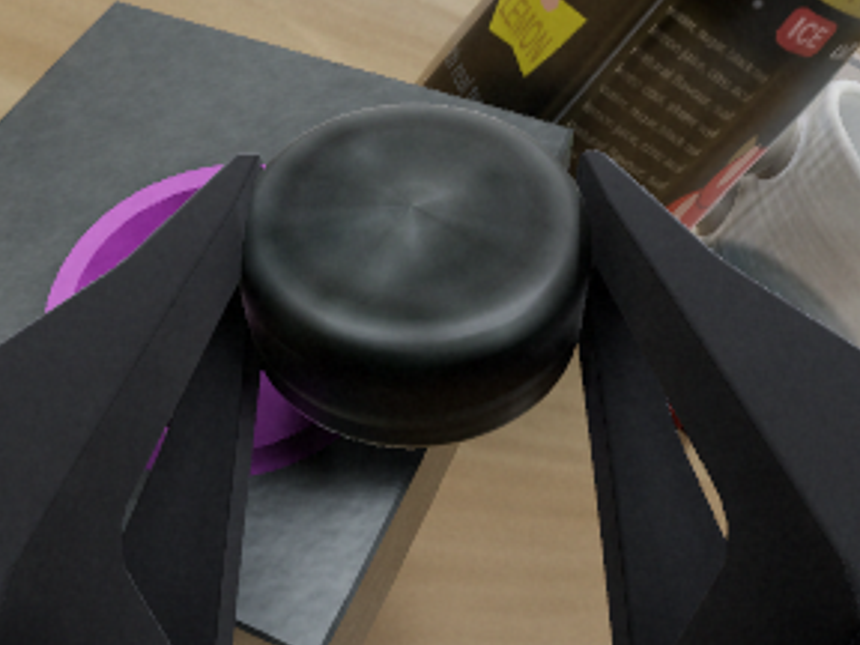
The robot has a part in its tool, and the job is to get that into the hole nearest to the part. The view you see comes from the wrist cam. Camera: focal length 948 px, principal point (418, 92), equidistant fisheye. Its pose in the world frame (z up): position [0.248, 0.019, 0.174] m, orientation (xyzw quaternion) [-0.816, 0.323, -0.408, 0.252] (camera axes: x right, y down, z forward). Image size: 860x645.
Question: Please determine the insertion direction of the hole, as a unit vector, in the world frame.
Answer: [0.35, -0.40, -0.85]
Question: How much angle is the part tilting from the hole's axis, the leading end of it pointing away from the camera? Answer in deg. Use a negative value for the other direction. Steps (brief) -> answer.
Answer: If it were straight, the part would be seen about 33° from end-on
It's seen about 38° from end-on
Its back end leans 38 - 33 = 5° away from the camera, so its leading end points towards the camera
Answer: -5
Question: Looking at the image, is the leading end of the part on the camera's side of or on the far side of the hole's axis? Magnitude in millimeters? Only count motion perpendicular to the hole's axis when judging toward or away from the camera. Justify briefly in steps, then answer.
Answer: Leading end at (414, 306), hole at (222, 305)
Gap along the axis ≈ 10.8 mm
Pushed straight in, it lands at (417, 349)
Its miss has a component of 81.9 px towards the camera
Scale that way ≈ 6.06 px/mm
Offset = 81.9 / 6.06 = 13.5 mm
Answer: camera's side, 13.5 mm
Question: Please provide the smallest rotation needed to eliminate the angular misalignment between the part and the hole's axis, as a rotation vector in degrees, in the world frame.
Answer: [1, -4, 3]
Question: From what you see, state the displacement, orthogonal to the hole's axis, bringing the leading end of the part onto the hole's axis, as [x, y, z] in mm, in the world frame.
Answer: [-6.5, 24.0, -13.9]
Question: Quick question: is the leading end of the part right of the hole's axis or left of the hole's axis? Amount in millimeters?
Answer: right, 25.1 mm
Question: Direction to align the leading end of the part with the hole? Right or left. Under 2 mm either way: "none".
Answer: left
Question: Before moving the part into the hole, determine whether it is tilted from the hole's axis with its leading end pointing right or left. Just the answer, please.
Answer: left
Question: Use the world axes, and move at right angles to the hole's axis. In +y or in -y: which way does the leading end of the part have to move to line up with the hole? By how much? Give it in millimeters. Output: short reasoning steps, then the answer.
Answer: Move right ≈ -25.1 mm, along [0.63, -0.57, 0.53]
Move away from the camera ≈ 13.5 mm, along [0.69, 0.72, -0.05]
y: -25.1 × -0.57 + 13.5 × 0.72 = 24.0 mm
Answer: +y, 24.0 mm
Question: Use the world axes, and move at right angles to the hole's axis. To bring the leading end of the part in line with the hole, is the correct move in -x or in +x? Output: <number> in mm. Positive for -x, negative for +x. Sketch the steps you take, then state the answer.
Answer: Move right ≈ -25.1 mm, along [0.63, -0.57, 0.53]
Move away from the camera ≈ 13.5 mm, along [0.69, 0.72, -0.05]
x: -25.1 × 0.63 + 13.5 × 0.69 = -6.5 mm
Answer: 6.5
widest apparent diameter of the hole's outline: 322 px
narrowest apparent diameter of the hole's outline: 265 px
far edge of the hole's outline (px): (207, 185)
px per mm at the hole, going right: 7.0
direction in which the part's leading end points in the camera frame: [0.01, 0.78, 0.63]
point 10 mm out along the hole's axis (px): (208, 264)
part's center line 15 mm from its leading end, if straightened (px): (410, 234)
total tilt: 5 degrees
